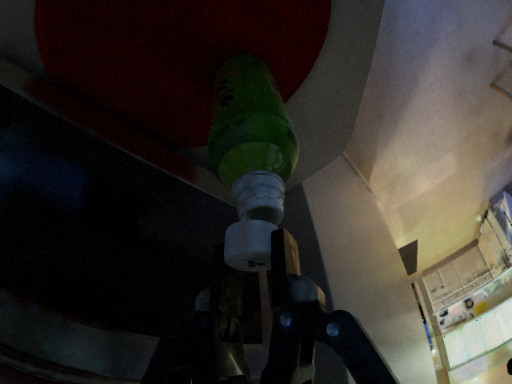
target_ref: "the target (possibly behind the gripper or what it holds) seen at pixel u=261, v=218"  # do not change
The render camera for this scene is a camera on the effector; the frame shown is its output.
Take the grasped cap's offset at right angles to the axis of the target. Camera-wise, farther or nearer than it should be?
Farther

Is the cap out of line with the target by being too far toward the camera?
No

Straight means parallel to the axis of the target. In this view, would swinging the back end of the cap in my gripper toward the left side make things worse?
Yes

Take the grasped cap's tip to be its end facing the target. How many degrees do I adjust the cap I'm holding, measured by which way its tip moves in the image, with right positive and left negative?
-6°

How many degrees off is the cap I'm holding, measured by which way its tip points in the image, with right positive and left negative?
6°

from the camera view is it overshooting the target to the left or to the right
to the left

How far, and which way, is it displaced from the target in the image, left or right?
5 mm left

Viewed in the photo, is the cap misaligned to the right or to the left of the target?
Left

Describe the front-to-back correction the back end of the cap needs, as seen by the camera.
Leaning toward the camera

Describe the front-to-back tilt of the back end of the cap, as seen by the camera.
Leaning away from the camera
